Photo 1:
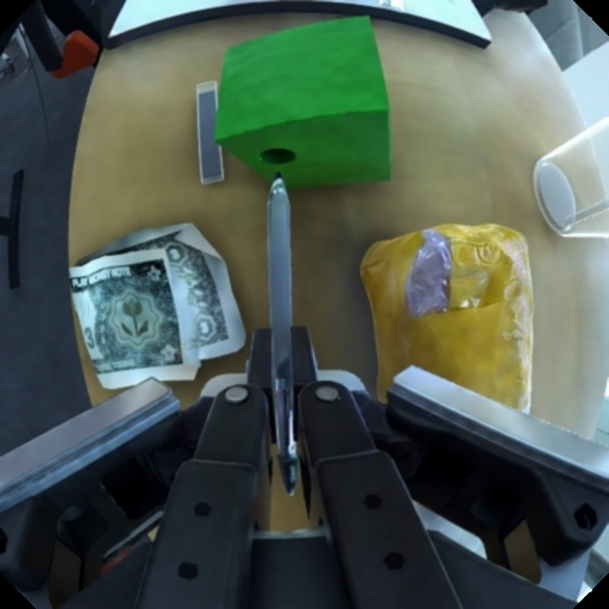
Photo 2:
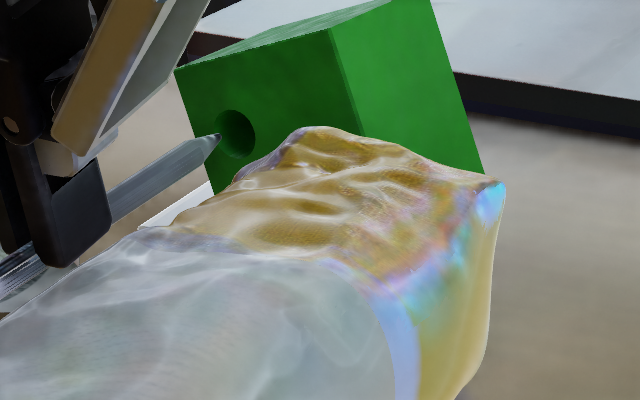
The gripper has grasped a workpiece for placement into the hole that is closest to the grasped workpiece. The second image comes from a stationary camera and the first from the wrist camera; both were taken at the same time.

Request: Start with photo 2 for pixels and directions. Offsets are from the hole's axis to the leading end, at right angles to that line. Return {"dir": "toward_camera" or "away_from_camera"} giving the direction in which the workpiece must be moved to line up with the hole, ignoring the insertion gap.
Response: {"dir": "away_from_camera"}
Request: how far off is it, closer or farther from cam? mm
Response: closer, 1 mm
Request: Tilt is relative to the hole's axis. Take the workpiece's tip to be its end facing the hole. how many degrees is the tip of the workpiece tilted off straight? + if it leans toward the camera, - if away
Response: +3°
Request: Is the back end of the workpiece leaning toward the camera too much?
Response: No
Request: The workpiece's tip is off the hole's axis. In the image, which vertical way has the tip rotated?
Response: Up
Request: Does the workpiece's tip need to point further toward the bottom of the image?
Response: Yes
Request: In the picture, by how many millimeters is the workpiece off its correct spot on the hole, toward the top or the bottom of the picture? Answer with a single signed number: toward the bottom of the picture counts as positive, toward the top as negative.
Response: -1 mm
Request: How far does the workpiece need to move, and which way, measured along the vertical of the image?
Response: 1 mm toward the bottom
